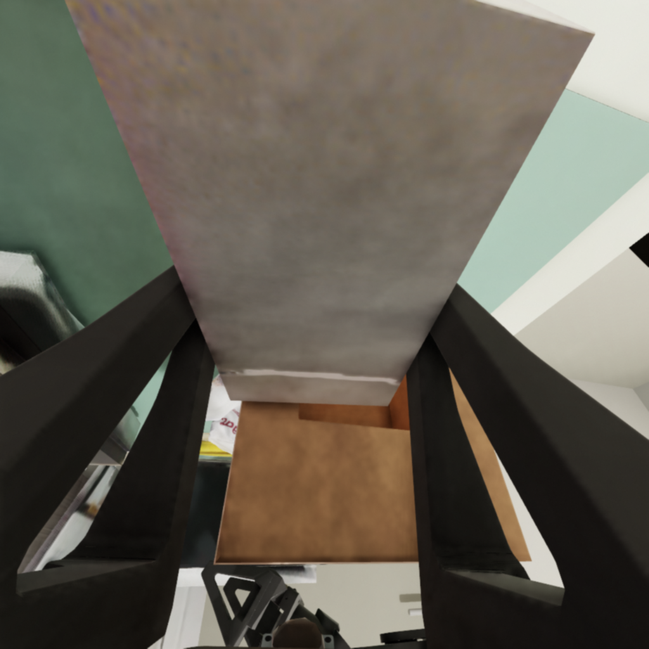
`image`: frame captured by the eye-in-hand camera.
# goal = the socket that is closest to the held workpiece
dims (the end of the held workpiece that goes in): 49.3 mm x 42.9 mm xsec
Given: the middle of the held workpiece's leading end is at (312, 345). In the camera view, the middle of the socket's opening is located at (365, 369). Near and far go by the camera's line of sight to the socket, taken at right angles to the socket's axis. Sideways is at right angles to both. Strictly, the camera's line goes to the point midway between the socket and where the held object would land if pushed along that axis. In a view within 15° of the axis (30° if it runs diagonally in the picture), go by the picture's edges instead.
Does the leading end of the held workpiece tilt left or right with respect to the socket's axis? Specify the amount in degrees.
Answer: 12° right
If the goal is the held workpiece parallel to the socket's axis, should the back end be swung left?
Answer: No
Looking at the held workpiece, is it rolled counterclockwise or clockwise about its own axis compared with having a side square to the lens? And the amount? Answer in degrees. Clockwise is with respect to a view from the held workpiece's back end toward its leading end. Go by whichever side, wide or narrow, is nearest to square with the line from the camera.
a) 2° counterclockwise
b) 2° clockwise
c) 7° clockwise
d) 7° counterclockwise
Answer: b
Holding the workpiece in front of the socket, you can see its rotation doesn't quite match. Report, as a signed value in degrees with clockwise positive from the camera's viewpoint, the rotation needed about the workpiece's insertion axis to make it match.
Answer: -2 degrees
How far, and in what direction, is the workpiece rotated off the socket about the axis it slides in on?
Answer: 2 degrees clockwise
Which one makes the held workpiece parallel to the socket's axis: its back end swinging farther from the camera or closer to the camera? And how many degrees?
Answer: 9° farther
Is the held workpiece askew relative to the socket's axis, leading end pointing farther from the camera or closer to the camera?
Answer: Farther
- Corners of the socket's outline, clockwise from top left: (303, 314), (413, 334), (436, 433), (298, 419)
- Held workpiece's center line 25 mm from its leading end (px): (312, 297)
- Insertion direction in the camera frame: [-0.28, 0.60, 0.75]
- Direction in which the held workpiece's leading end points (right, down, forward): [-0.03, 0.60, 0.80]
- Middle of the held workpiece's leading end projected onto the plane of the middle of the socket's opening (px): (307, 356)
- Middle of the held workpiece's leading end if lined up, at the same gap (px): (373, 360)
